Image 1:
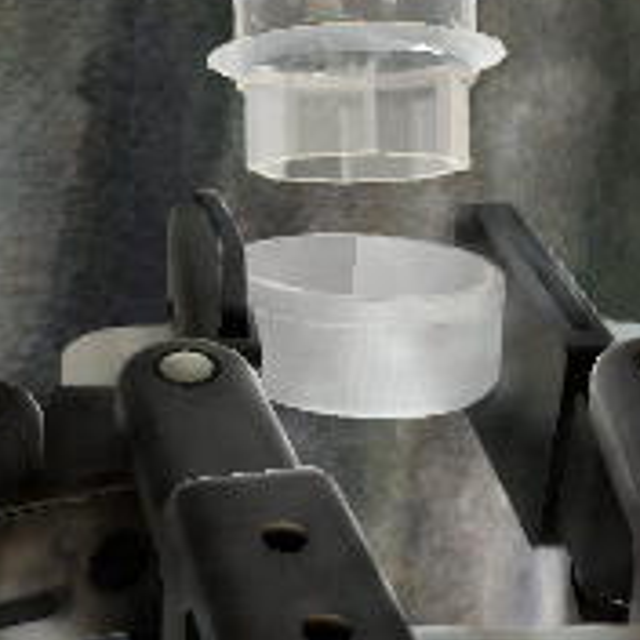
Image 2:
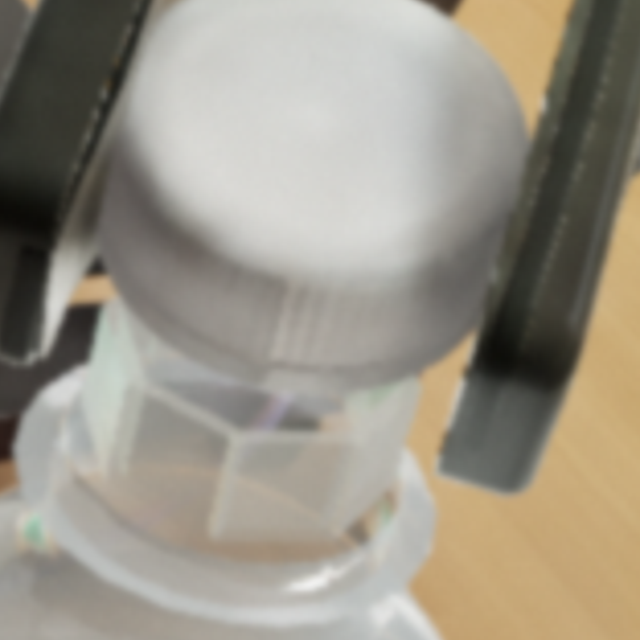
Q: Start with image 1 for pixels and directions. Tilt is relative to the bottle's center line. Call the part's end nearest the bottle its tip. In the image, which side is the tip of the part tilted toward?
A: Right
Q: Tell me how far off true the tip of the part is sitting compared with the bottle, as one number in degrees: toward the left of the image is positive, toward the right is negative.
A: -4°
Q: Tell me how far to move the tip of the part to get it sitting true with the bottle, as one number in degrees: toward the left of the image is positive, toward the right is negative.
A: 4°
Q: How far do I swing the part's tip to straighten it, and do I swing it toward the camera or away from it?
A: 18°, away from the camera
